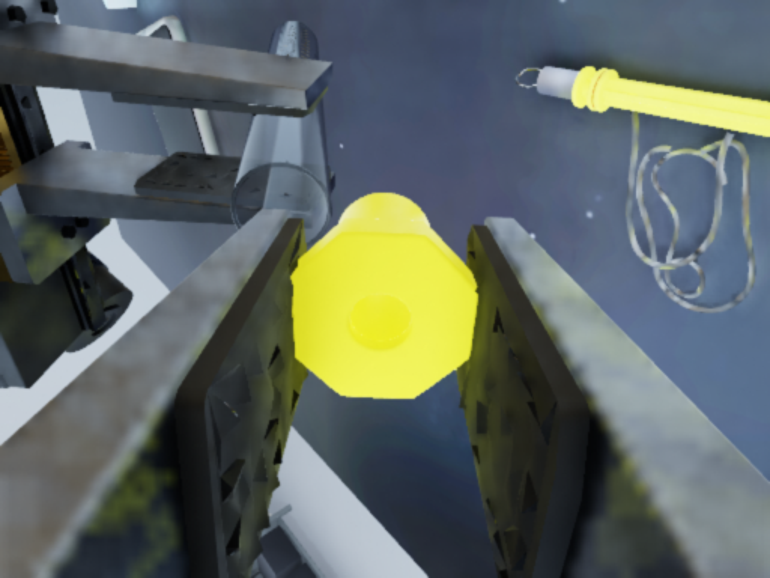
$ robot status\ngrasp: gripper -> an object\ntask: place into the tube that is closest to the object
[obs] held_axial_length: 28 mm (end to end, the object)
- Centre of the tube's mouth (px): (282, 210)
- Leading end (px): (383, 237)
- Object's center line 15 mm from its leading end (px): (382, 275)
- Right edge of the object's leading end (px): (431, 236)
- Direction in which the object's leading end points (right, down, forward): [0.01, -0.45, 0.89]
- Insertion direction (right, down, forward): [-0.12, -0.57, 0.81]
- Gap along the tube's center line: 14.6 mm
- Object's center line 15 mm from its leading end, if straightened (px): (395, 289)
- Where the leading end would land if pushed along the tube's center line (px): (374, 199)
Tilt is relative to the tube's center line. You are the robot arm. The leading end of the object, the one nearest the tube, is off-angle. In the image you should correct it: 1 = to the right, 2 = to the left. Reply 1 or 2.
2
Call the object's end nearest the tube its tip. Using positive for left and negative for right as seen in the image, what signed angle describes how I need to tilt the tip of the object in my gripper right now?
7°
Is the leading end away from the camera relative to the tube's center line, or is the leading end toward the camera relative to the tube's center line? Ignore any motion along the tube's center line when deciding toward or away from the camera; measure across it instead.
Toward
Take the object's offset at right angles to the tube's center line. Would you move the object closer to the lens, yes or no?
No
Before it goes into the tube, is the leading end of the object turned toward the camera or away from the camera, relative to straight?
away
